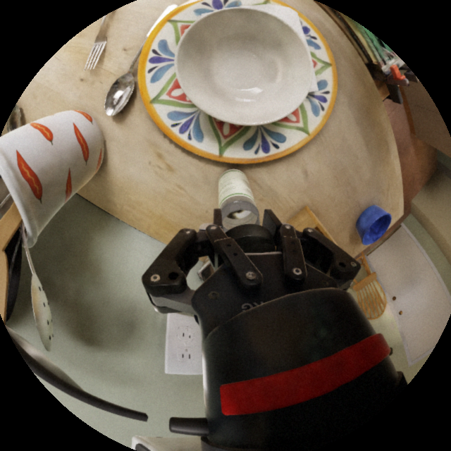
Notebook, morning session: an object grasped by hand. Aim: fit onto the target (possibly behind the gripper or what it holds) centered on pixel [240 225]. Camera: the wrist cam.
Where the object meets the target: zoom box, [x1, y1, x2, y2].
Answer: [210, 170, 310, 270]
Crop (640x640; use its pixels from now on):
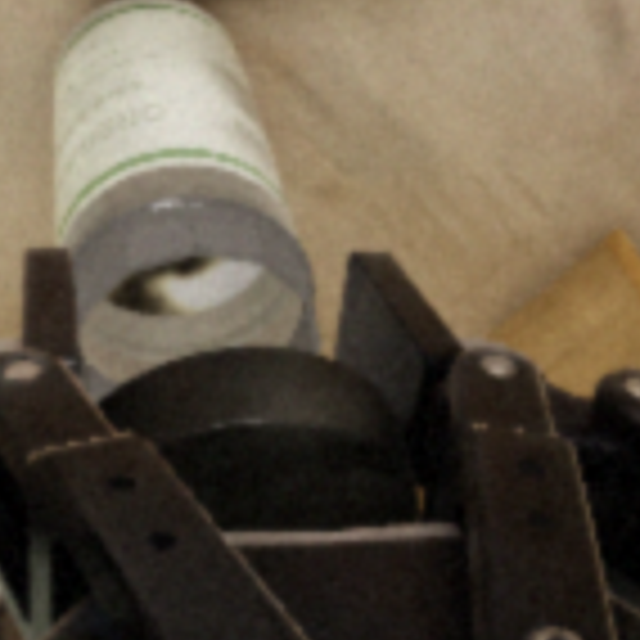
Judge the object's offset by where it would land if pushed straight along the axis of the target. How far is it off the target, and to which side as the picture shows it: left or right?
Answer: 2.3 mm to the right
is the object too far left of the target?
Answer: no
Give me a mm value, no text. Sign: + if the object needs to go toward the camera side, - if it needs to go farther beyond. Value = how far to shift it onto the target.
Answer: -4.8
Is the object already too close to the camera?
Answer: Yes
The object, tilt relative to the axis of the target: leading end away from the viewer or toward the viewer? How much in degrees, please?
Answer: 2 degrees toward
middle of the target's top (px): (195, 354)
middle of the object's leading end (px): (232, 472)
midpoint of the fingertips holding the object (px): (203, 299)
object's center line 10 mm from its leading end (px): (242, 525)
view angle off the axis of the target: 42 degrees
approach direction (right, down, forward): [-0.05, -0.66, 0.75]
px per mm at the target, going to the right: 5.8
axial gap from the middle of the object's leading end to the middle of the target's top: 0.0322 m
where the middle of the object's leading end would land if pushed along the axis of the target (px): (204, 330)
